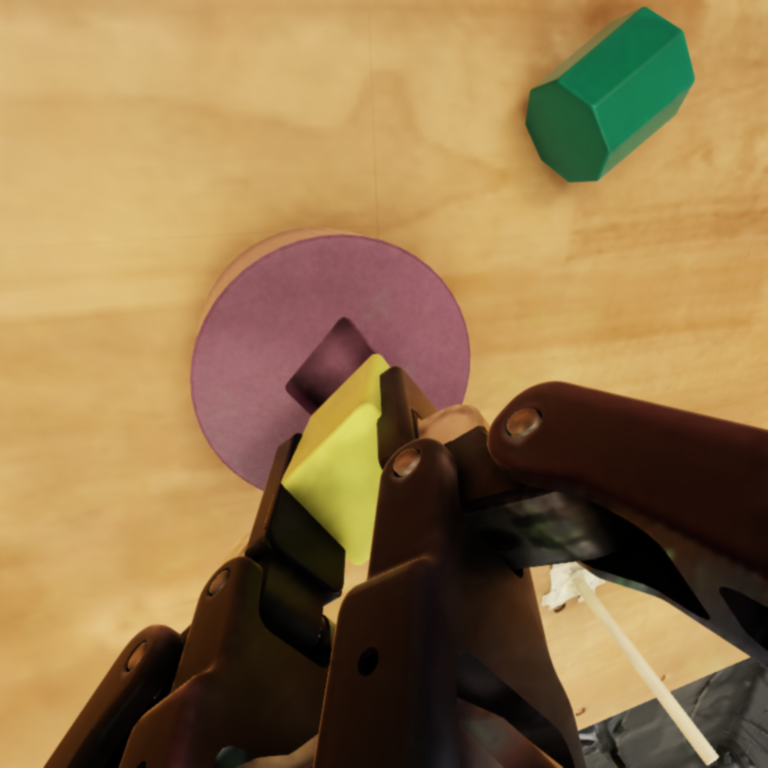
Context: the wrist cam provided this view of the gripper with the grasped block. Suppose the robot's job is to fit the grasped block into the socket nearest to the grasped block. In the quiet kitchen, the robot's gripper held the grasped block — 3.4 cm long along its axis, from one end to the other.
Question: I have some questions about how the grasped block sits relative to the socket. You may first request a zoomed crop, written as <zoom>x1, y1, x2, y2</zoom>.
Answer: <zoom>170, 210, 490, 530</zoom>
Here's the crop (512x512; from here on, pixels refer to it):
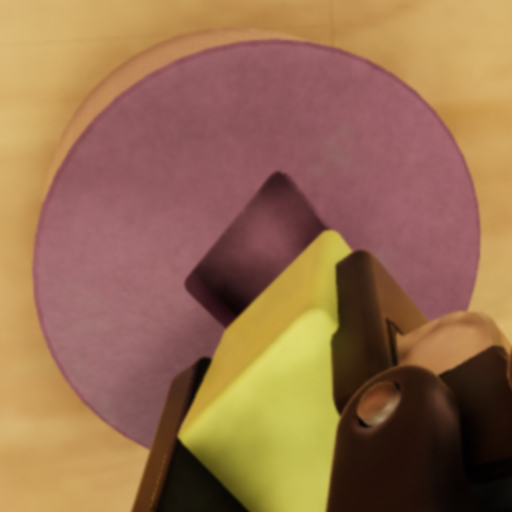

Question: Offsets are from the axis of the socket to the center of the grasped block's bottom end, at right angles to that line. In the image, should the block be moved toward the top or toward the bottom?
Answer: Top

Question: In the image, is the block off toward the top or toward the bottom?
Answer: Bottom
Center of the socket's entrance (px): (278, 277)
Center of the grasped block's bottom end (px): (324, 339)
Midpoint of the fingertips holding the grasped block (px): (305, 351)
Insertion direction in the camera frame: [-0.31, -0.36, 0.88]
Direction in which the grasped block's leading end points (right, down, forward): [0.06, -0.35, 0.93]
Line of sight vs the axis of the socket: 25°
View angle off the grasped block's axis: 26°
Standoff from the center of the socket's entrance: 22.7 mm
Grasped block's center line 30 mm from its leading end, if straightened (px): (384, 431)
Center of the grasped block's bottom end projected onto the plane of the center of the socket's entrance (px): (292, 291)
